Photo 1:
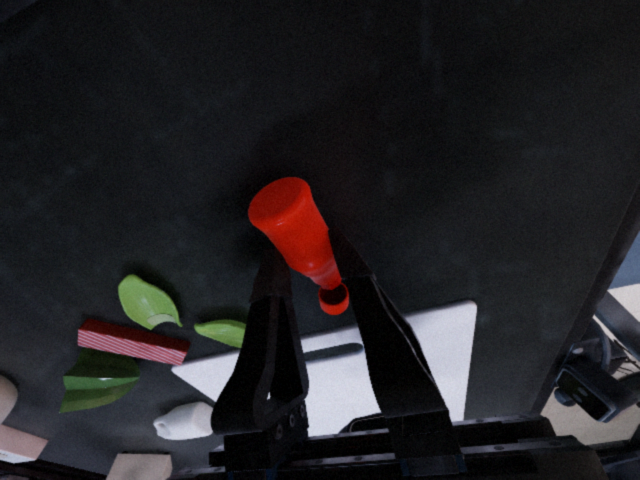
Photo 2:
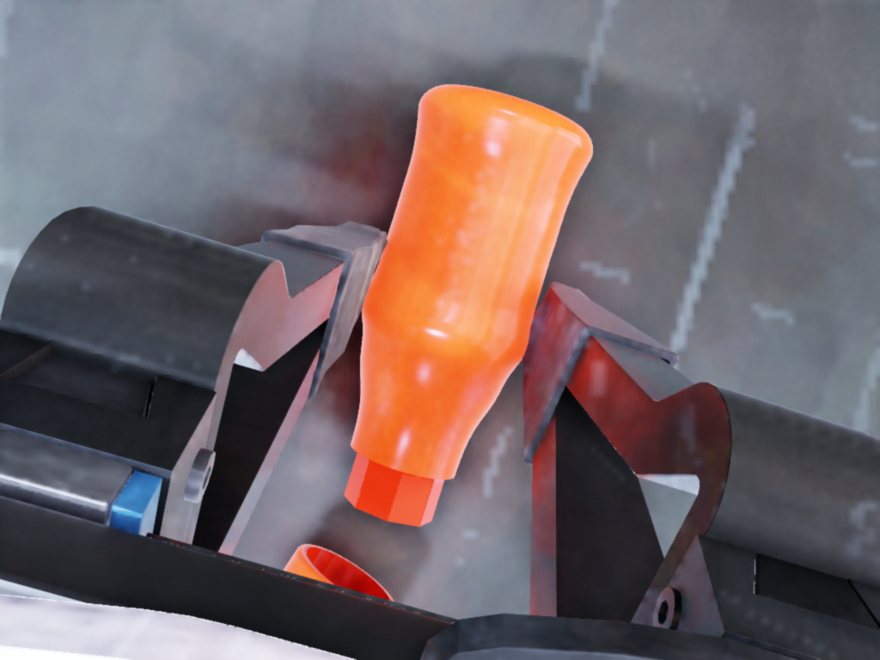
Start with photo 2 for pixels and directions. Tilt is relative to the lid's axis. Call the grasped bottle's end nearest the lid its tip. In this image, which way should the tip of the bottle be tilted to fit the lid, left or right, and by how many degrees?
Left, 15.5 degrees

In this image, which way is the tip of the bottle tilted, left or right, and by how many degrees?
Right, 15.5 degrees

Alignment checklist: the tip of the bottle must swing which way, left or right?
left

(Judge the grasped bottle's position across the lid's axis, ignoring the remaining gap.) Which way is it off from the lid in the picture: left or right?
Left

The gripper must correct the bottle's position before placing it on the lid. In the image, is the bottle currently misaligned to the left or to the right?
To the left

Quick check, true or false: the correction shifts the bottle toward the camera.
True

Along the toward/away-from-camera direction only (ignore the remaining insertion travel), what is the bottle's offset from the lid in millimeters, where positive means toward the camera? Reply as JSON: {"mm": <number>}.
{"mm": -1.3}

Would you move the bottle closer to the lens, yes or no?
Yes

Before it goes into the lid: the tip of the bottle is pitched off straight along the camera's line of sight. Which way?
Away from the lens

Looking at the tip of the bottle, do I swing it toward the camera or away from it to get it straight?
Toward
